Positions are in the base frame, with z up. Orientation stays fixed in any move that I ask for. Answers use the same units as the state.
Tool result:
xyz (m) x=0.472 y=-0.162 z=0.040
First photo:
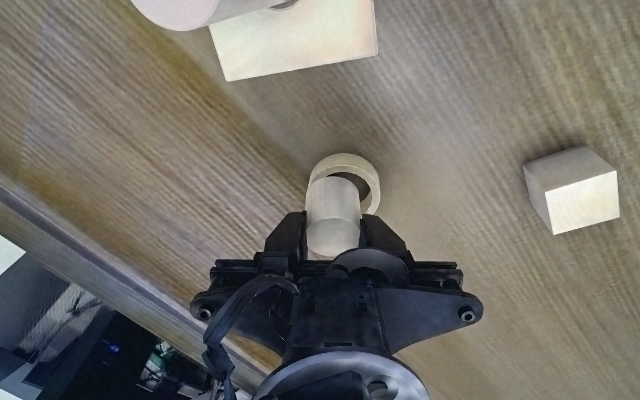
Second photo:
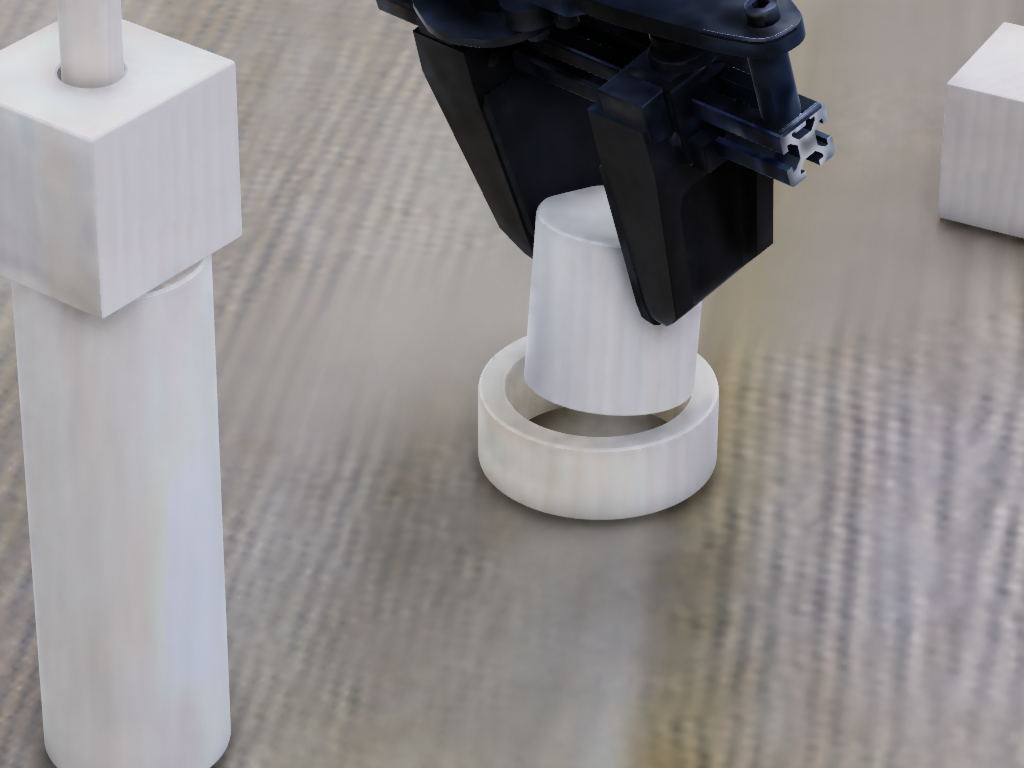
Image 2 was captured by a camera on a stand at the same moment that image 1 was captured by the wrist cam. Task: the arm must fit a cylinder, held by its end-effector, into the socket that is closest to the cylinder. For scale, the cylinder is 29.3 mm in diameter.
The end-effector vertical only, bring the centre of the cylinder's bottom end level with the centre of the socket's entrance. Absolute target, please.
x=0.472 y=-0.162 z=0.035

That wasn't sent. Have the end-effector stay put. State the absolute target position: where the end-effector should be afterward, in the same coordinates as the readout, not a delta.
x=0.472 y=-0.162 z=0.040
